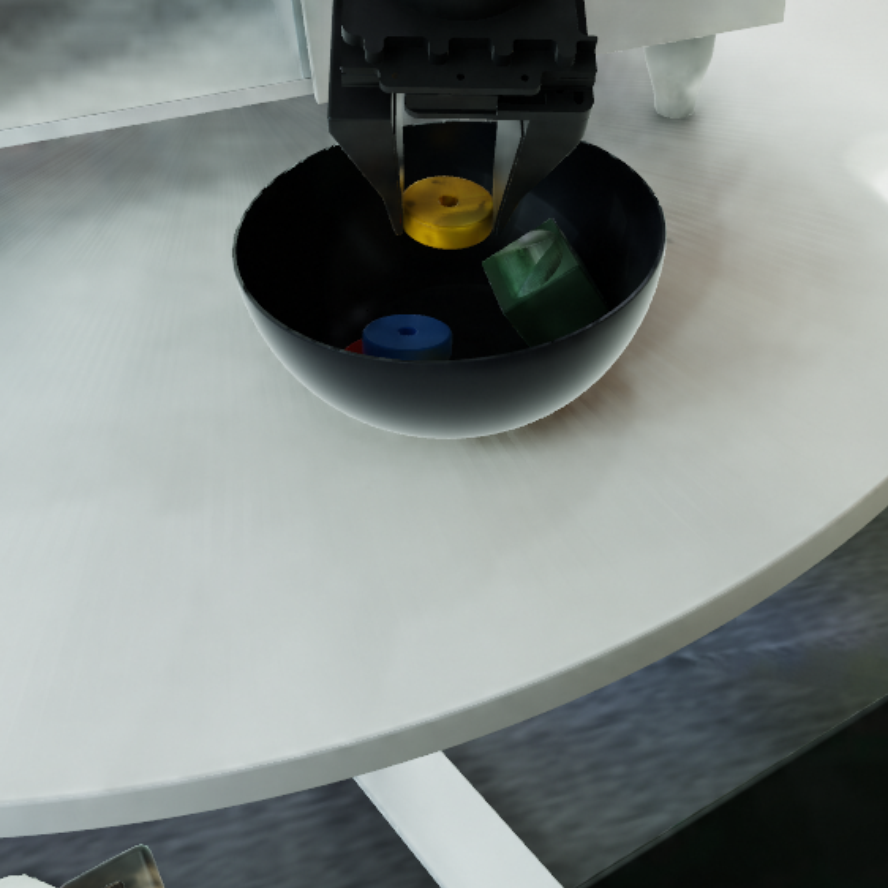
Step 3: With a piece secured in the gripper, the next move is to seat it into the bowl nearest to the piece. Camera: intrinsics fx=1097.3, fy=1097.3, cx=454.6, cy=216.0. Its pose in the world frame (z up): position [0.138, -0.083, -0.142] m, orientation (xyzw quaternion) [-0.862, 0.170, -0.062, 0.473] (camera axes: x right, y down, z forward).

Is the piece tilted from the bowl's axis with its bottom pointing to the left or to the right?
Left

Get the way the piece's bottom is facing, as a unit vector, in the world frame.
[-0.10, 0.08, -0.99]

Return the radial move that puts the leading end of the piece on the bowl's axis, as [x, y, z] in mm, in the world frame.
[3.1, 7.7, 0.0]

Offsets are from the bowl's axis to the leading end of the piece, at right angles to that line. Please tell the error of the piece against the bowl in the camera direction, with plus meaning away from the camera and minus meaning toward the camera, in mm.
-8 mm

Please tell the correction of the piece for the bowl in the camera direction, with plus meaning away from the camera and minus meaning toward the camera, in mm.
+8 mm

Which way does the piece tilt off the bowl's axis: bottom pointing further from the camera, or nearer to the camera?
Further

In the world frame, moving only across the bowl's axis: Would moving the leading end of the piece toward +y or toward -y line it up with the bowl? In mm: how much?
+y, 8 mm

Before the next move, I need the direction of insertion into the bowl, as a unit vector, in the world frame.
[0.00, 0.00, -1.00]
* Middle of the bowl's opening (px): (448, 222)
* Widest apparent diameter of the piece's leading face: 93 px
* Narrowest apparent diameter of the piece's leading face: 54 px
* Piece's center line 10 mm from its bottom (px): (448, 201)
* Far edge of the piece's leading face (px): (445, 196)
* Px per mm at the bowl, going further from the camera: 1.4
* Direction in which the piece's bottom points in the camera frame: [-0.07, 0.81, 0.58]
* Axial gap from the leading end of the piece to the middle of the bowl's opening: 5 mm
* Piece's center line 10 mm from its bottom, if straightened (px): (445, 201)
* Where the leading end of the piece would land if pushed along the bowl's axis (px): (447, 233)
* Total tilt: 8°
